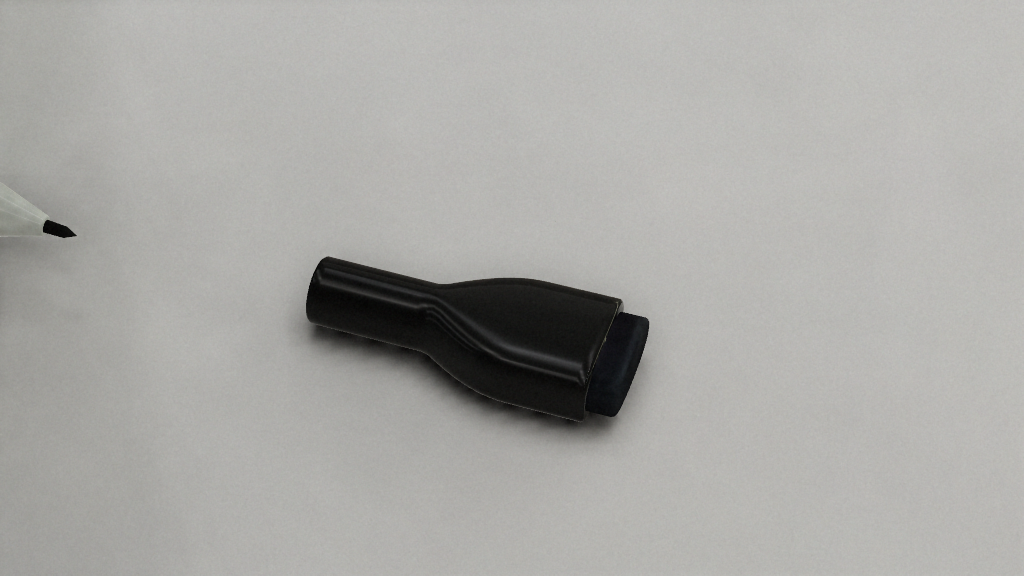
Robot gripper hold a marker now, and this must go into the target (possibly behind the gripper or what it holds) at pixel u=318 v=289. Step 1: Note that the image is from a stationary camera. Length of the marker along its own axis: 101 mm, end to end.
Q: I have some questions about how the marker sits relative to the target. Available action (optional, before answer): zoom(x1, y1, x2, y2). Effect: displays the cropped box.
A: zoom(50, 60, 470, 480)
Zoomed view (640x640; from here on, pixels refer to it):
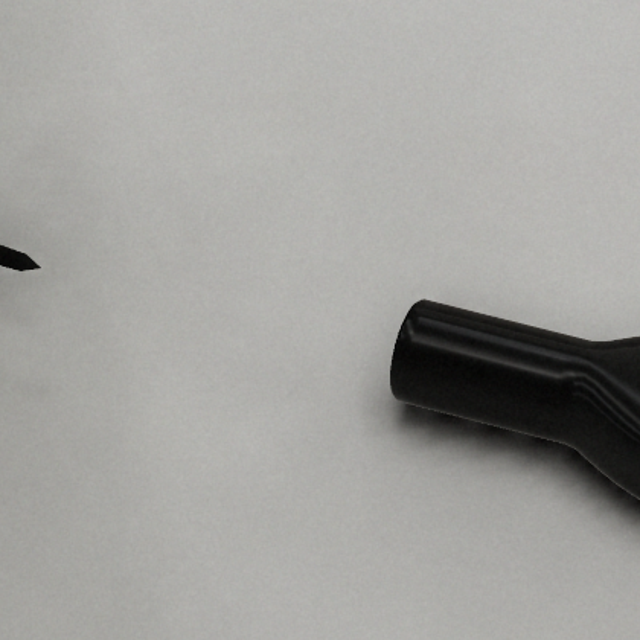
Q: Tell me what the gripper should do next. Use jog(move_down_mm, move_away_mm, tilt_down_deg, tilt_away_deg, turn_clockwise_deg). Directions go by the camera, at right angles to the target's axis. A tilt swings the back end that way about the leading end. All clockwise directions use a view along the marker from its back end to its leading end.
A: jog(-1.0, 10.4, 3, 4, 0)
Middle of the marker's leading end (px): (42, 268)
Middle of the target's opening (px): (408, 349)
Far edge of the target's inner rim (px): (420, 352)
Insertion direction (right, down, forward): [0.95, 0.23, -0.21]
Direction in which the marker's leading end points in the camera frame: [0.95, 0.29, -0.15]
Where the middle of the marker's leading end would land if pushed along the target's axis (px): (374, 352)
